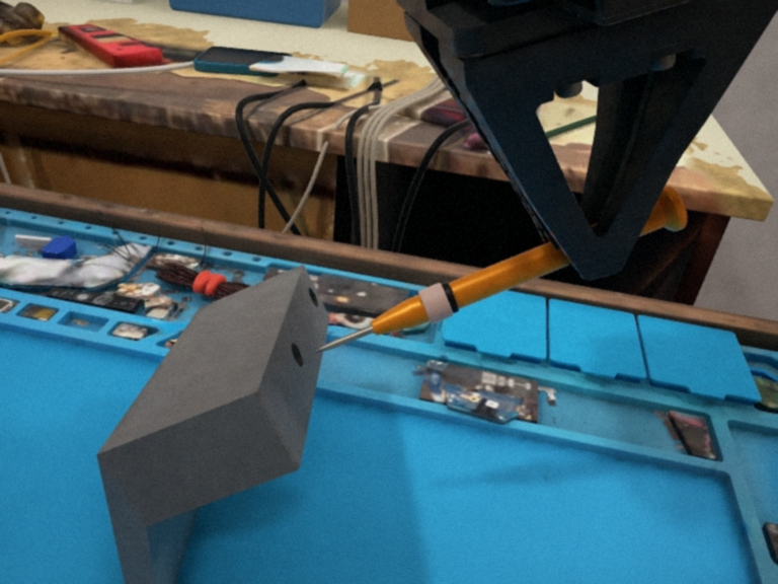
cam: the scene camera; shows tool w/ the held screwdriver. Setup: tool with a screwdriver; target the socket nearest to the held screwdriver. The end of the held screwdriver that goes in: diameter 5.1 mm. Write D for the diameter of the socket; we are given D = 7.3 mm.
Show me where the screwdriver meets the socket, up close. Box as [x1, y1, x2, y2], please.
[260, 260, 440, 440]
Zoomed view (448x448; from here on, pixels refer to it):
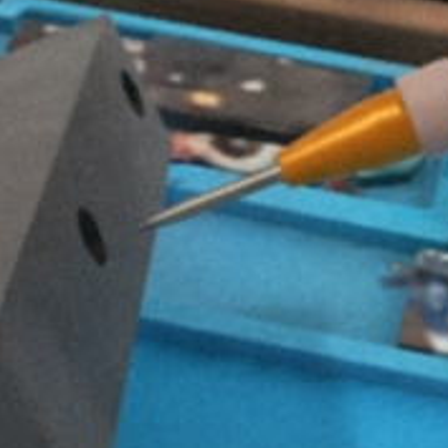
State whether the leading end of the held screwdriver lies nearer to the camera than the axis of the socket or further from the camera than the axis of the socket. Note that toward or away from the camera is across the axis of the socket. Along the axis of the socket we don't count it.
Further
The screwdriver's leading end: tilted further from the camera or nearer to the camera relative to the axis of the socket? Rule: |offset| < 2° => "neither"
Nearer
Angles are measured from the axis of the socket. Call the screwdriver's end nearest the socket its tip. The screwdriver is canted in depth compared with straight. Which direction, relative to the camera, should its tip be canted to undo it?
Away from the camera
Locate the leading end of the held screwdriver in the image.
[139, 228]
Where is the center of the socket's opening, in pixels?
[92, 236]
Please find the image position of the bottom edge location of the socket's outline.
[103, 266]
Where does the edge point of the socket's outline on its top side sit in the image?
[80, 207]
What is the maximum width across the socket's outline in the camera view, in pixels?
63 px
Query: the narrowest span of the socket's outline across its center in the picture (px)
19 px
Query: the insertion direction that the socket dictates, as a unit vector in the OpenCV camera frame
[-0.92, 0.37, 0.13]
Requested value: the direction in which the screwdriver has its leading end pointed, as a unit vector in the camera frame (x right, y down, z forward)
[-0.93, 0.38, 0.04]
